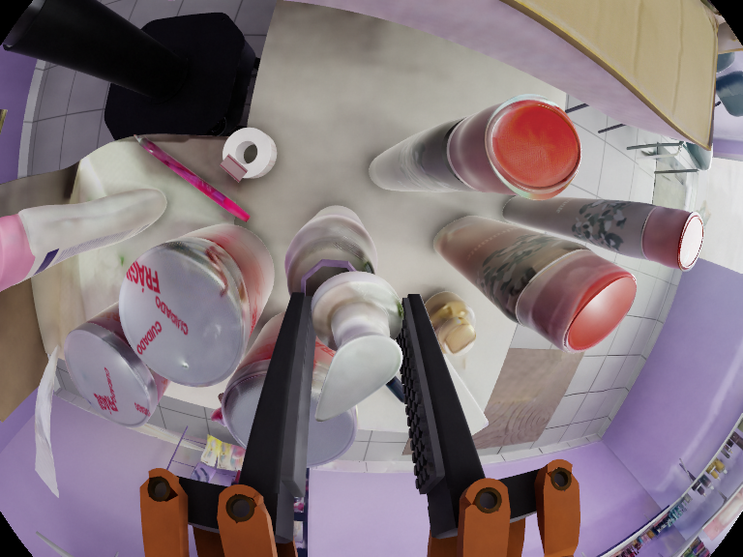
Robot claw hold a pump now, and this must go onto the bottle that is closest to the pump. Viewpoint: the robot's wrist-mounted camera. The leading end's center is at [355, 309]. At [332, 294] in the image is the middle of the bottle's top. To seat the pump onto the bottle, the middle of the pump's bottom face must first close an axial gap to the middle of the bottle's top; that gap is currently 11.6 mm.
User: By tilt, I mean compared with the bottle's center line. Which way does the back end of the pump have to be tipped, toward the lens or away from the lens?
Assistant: Toward the lens
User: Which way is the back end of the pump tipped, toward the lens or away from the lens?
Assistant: Away from the lens
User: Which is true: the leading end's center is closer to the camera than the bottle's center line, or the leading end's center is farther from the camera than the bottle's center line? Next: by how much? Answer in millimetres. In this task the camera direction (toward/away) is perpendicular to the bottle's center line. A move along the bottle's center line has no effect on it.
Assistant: Farther, 2 mm
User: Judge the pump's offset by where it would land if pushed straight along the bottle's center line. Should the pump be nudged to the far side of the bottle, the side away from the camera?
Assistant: No
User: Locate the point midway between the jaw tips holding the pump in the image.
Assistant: [355, 318]
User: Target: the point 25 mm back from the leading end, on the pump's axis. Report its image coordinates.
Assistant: [361, 359]
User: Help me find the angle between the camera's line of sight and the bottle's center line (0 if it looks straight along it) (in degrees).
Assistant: 21°
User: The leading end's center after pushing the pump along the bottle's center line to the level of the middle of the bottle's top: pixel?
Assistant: [353, 297]
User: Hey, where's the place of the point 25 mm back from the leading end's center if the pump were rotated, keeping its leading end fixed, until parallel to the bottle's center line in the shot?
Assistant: [360, 345]
